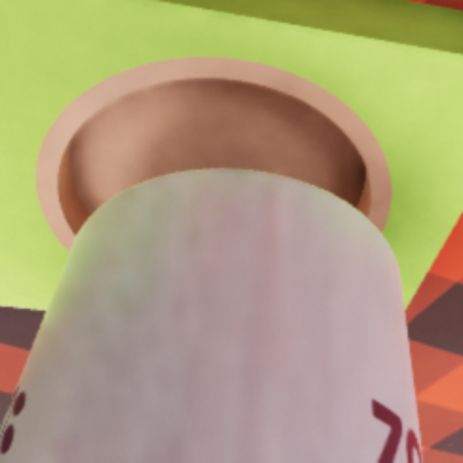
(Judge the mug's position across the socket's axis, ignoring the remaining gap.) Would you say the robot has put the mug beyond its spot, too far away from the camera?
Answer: Yes
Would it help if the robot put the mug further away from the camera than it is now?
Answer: No
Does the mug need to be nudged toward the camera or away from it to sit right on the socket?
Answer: Toward it
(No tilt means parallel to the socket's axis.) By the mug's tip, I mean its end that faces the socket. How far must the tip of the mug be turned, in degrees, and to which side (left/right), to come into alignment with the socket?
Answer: 2 degrees, left
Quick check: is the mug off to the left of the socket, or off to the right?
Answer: It's off to the right.
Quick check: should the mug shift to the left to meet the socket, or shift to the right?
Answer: It should shift to the left.
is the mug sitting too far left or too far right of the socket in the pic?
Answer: too far right
